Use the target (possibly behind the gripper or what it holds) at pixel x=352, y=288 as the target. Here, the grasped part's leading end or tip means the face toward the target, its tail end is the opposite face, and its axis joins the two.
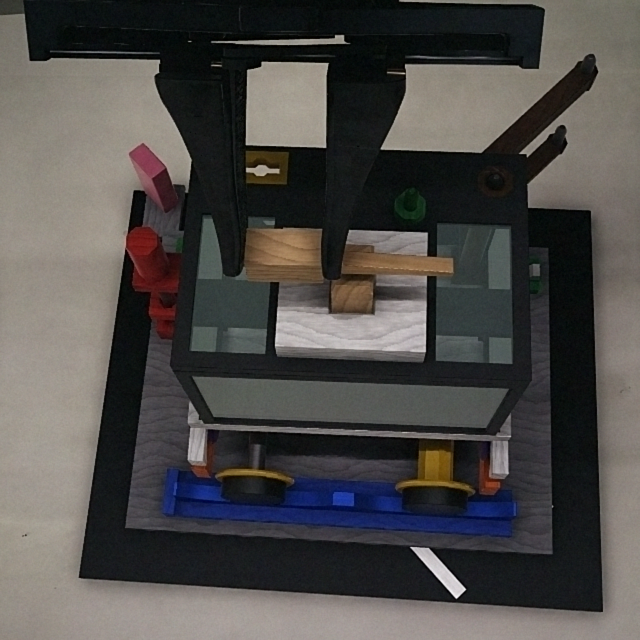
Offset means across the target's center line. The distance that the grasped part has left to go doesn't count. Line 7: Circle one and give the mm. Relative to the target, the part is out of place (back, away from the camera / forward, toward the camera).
Forward, toward the camera, 4 mm
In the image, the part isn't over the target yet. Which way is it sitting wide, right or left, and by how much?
Left, 1 mm
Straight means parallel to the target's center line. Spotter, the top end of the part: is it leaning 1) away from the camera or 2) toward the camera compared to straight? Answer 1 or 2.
2
